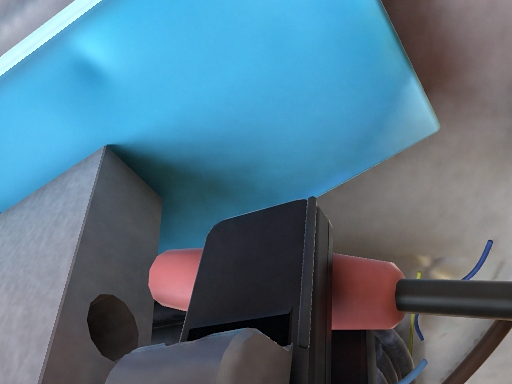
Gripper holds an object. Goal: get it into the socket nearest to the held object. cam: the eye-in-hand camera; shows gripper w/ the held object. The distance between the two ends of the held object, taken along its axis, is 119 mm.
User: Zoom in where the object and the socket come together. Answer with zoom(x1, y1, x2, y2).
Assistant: zoom(50, 214, 220, 384)
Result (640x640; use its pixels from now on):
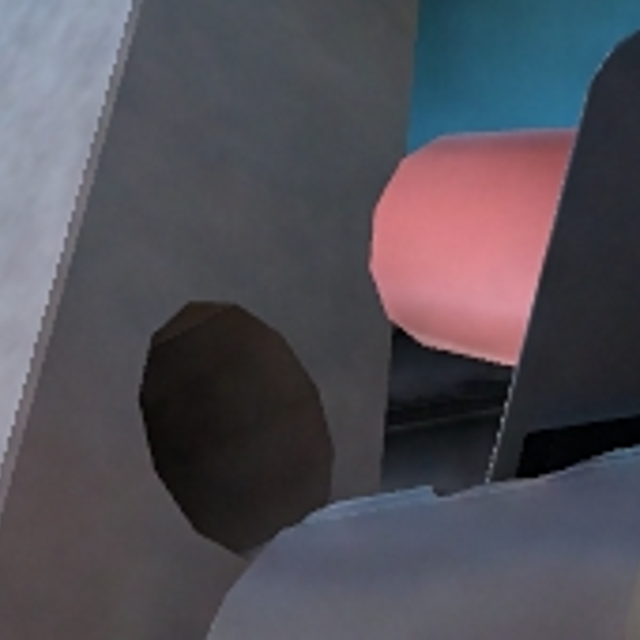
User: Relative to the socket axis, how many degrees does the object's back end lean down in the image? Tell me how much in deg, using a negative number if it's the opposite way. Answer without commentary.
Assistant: 21
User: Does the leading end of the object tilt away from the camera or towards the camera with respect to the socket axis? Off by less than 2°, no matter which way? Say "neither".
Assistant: Away
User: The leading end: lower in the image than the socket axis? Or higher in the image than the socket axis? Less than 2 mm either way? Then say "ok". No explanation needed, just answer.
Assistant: Higher
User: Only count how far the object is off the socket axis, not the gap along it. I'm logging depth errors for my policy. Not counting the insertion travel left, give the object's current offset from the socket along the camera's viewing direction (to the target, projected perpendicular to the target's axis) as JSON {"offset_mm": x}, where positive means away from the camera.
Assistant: {"offset_mm": 4.5}
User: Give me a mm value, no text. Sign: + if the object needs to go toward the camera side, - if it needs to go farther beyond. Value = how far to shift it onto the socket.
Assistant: 4.5
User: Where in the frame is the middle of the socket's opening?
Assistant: [242, 426]
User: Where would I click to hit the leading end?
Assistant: [429, 239]
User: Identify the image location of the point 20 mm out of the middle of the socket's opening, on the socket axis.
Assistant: [526, 280]
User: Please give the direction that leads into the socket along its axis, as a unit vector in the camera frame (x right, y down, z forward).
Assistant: [-0.84, 0.47, 0.26]
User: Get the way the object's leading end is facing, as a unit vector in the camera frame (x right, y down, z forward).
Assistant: [-0.81, 0.07, 0.58]
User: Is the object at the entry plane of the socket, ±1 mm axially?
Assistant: No
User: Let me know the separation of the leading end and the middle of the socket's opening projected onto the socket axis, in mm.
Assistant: 13.2 mm
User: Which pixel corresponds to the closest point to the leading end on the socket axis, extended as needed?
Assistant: [425, 332]
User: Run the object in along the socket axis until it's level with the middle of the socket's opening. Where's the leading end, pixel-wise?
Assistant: [254, 331]
